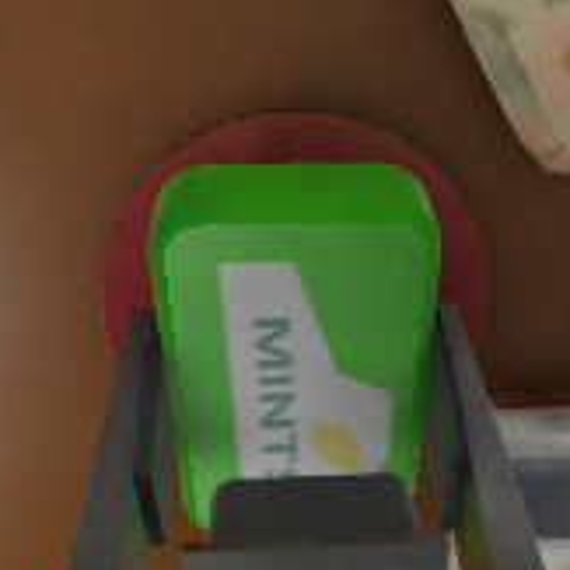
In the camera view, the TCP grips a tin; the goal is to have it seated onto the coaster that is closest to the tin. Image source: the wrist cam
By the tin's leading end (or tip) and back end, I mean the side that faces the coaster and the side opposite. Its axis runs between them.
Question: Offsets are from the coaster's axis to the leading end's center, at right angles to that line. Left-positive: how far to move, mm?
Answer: -1.3 mm

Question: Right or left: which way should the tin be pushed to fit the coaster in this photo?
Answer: It should be pushed to the right.

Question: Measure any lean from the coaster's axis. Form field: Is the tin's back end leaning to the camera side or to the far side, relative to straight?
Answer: The back end leans 13° to the far side.

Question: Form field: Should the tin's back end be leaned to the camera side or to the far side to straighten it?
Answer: The back end should be leaned 13° to the camera side.

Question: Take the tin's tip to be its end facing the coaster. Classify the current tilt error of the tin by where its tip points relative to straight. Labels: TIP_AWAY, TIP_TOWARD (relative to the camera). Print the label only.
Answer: TIP_TOWARD
